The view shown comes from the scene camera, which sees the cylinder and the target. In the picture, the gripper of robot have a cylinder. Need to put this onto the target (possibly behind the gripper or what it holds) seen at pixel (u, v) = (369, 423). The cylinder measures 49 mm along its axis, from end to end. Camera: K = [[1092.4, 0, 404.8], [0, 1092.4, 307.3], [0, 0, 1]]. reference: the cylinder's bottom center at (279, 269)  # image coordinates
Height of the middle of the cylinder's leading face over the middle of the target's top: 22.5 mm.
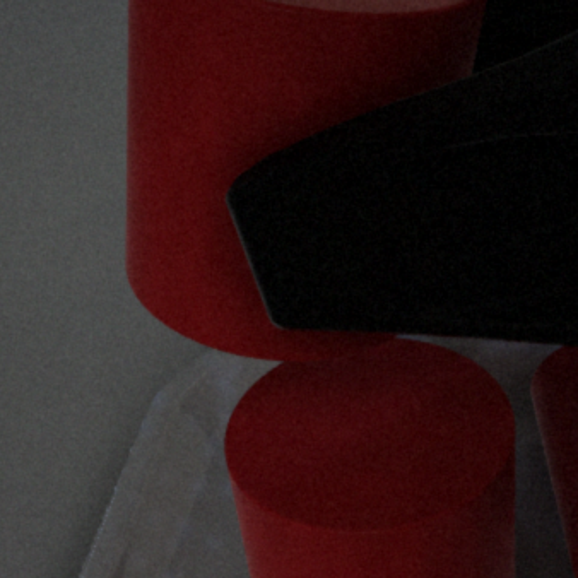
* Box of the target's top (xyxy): [222, 336, 513, 532]
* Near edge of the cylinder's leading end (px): (286, 363)
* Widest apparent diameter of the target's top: 293 px
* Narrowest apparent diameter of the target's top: 194 px
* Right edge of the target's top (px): (513, 404)
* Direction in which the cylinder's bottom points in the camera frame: [-0.15, 0.81, 0.57]
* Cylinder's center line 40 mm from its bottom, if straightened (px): (241, 12)
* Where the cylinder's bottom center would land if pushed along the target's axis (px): (296, 384)
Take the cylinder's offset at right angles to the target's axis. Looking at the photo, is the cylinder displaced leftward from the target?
Yes
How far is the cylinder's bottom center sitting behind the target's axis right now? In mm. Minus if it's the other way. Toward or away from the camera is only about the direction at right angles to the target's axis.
12
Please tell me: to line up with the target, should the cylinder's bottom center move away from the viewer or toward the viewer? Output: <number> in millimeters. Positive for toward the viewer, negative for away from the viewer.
12
